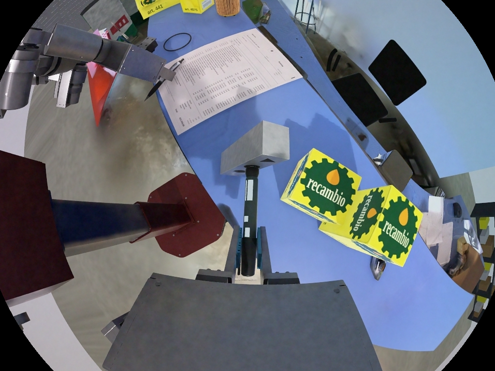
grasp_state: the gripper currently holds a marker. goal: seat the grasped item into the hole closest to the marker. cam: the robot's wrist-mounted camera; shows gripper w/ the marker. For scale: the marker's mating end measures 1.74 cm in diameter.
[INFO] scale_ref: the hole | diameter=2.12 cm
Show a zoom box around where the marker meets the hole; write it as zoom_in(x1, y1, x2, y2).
zoom_in(200, 150, 300, 250)
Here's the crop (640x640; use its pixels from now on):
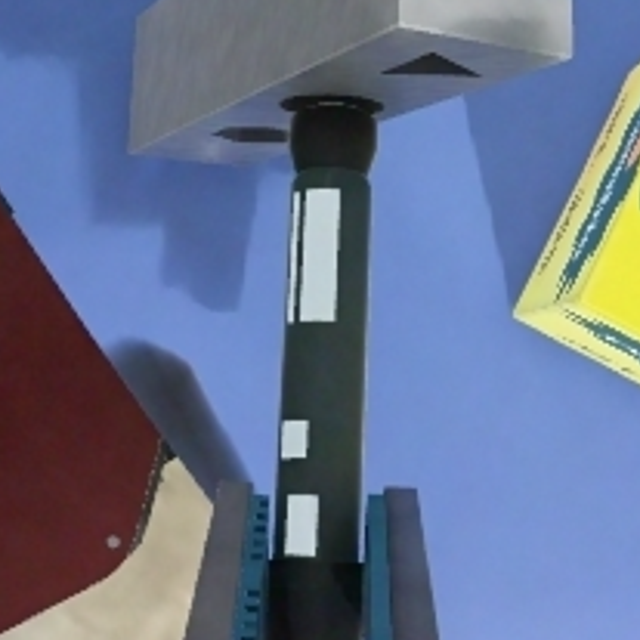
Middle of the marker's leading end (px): (334, 114)
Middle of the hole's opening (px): (331, 106)
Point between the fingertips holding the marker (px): (316, 539)
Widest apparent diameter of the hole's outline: 106 px
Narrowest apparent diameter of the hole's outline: 22 px
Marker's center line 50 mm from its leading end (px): (324, 362)
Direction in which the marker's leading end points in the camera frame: [0.04, -0.96, 0.28]
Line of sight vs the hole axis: 78°
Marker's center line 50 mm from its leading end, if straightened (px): (325, 366)
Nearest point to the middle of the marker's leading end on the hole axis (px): (331, 113)
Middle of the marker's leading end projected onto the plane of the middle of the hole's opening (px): (334, 106)
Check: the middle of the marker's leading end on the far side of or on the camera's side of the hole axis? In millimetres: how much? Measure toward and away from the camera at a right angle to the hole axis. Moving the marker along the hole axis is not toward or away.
Unclear from this view: somewhere between 10 mm to the camera's side and 3 mm to the far side. I'd look again from closer, or from another side.
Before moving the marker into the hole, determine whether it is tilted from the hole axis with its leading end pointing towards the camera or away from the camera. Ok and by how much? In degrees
Away, 10°
